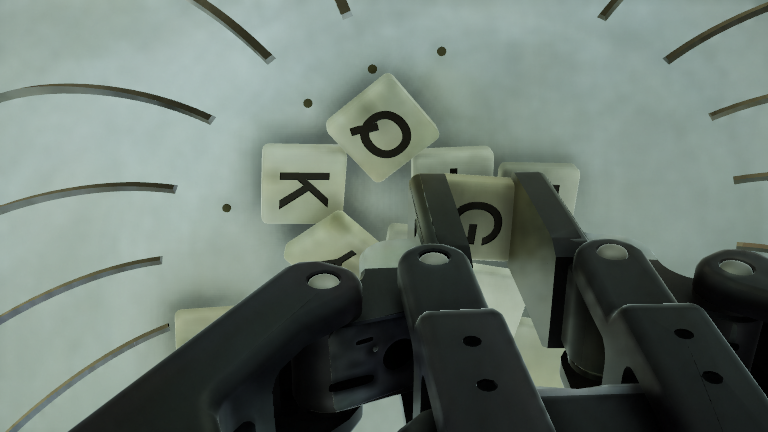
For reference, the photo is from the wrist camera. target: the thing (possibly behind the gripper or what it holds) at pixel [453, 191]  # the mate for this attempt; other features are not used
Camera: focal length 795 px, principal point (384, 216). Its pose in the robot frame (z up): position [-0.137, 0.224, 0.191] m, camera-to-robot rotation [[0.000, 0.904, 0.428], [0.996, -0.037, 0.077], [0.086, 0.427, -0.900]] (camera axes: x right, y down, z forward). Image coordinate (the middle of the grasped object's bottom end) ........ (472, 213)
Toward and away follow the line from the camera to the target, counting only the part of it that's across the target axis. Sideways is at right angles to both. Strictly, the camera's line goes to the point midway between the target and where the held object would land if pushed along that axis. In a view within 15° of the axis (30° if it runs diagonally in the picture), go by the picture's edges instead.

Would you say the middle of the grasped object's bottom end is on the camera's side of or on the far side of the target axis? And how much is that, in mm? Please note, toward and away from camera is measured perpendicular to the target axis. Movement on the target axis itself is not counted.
Far side, 1.8 mm

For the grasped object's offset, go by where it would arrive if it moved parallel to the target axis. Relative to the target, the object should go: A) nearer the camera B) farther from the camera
A

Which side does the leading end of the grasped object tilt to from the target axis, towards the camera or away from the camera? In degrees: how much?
0 degrees

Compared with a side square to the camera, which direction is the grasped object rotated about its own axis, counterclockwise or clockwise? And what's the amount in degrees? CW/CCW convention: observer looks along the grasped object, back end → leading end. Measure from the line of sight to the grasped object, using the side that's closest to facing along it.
Clockwise, 28 degrees

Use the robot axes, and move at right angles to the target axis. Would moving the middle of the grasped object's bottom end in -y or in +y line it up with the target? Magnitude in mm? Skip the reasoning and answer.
-y, 2.6 mm

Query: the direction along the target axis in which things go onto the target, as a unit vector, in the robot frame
[0.00, 0.00, -1.00]

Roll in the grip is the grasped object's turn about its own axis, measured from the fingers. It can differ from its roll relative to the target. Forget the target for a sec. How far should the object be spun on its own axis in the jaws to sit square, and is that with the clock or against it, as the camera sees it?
5 degrees against the clock

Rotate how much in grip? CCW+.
+5°

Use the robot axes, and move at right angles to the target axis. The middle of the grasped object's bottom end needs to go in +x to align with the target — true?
No

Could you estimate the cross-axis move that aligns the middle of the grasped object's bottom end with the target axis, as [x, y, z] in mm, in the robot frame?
[-0.9, -2.6, 0.0]

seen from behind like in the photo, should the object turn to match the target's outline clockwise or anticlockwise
anticlockwise

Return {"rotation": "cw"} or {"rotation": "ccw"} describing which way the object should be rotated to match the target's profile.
{"rotation": "ccw"}
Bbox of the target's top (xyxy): [412, 151, 495, 230]
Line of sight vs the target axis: 26 degrees
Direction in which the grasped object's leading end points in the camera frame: [-0.07, -0.44, 0.90]
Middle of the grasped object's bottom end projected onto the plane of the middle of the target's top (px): (464, 194)
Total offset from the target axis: 2.7 mm
